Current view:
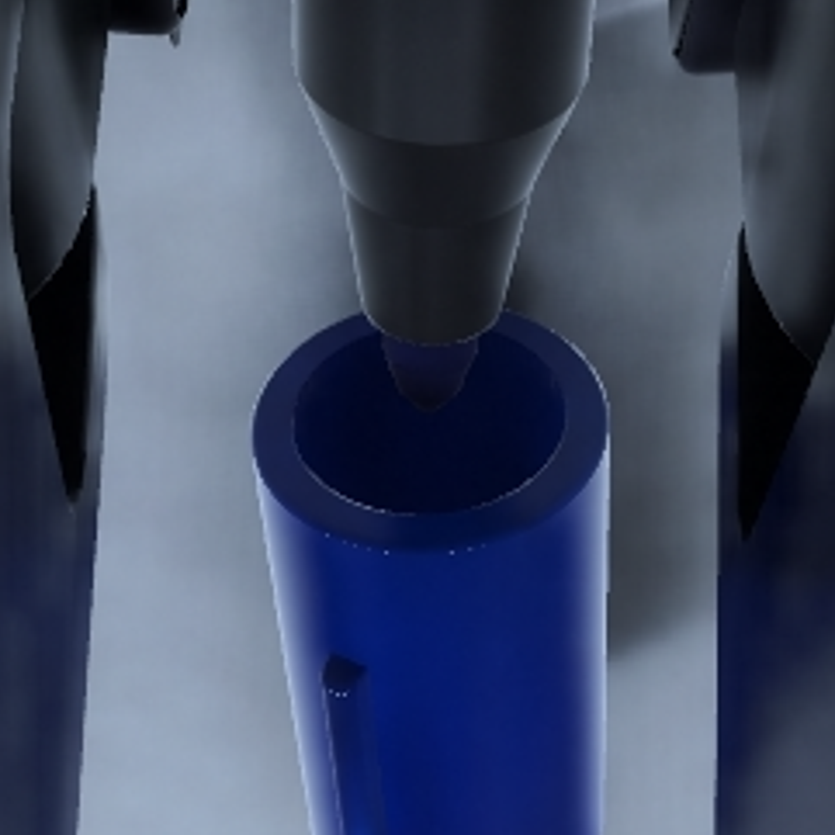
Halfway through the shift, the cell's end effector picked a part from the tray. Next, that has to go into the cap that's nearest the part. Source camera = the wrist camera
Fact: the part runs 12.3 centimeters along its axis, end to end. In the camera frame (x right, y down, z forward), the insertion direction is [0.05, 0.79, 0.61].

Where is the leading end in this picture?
[427, 404]
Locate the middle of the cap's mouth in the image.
[429, 414]
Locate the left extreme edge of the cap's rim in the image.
[291, 424]
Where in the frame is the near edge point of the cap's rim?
[436, 515]
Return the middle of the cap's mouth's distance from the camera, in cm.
11.3 cm
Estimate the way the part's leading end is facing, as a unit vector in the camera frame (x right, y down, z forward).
[-0.03, 0.79, 0.61]
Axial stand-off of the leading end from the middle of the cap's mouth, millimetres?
0 mm
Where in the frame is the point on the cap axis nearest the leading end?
[428, 412]
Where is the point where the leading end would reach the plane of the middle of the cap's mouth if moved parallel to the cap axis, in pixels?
[427, 405]
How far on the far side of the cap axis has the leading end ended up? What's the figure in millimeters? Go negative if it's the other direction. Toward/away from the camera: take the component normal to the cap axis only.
1
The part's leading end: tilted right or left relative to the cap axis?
left
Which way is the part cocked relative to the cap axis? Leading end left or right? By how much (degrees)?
left, 5 degrees
